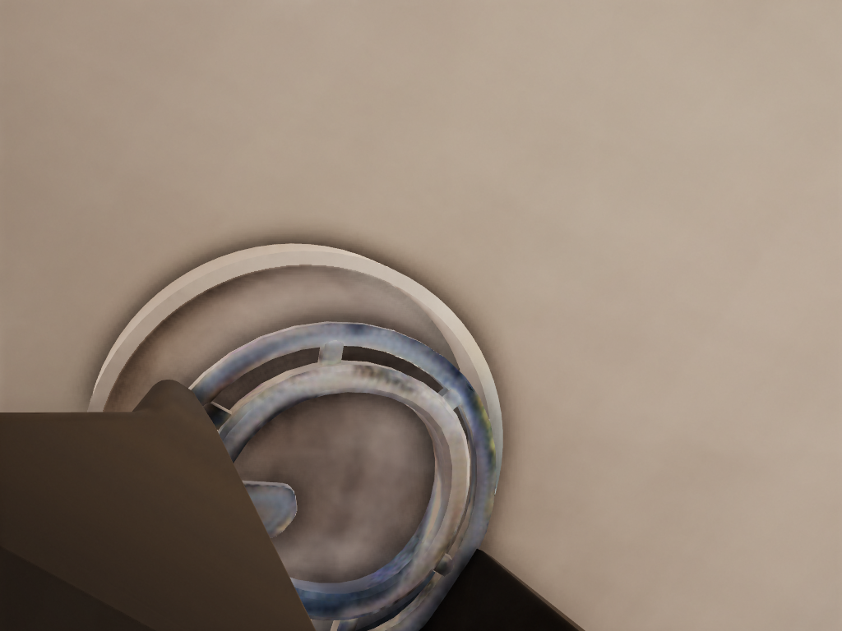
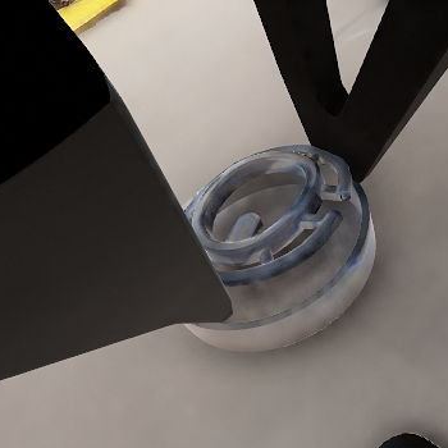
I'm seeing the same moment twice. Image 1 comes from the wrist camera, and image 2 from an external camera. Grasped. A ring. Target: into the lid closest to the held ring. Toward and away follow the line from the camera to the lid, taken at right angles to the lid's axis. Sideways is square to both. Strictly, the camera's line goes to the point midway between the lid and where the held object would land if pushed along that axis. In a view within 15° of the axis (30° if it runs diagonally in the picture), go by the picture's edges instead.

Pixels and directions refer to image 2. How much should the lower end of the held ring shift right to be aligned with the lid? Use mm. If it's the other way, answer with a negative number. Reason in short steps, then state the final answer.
Leading end at [266, 211], lid at [257, 232]
Gap along the axis ≈ 3.8 mm
Pushed straight in, it lands at [272, 224]
Its miss has a component of 17.4 px right
Scale that way ≈ 4.8 px/mm
Offset = 17.4 / 4.8 = 3.6 mm
Final answer: -3.6

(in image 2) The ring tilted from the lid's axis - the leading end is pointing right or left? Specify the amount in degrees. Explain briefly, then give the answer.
Leading end at [266, 211]
10 mm back along its center line: [243, 171]
If it were straight, that would be at [246, 173]
The difference has a component of 2.5 px left
At about 5.37 px/mm, that's 2.5 / 5.37 = 0.5 mm
Its rear end leans asin(0.5 / 10) = 3° that way, so its leading end points right
Final answer: right, 3°

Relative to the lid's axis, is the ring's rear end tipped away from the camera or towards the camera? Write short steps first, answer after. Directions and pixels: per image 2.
Leading end at [266, 211]
10 mm back along its center line: [243, 171]
If it were straight, that would be at [246, 173]
The difference has a component of 3.3 px away from the camera
At about 3.2 px/mm, that's 3.3 / 3.2 = 1.0 mm
Its rear end leans asin(1.0 / 10) = 6° that way, so its leading end points towards the camera
Final answer: away
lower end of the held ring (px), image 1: [327, 498]
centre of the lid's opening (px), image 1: [303, 461]
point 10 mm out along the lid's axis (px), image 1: [319, 494]
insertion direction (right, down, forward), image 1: [-0.27, -0.19, 0.94]
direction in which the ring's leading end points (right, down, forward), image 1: [-0.33, -0.10, 0.94]
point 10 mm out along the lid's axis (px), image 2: [237, 197]
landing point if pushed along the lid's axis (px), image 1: [321, 485]

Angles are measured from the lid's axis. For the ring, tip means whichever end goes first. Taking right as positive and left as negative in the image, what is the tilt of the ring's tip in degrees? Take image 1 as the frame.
-5°

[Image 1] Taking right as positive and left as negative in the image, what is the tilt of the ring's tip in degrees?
-5°
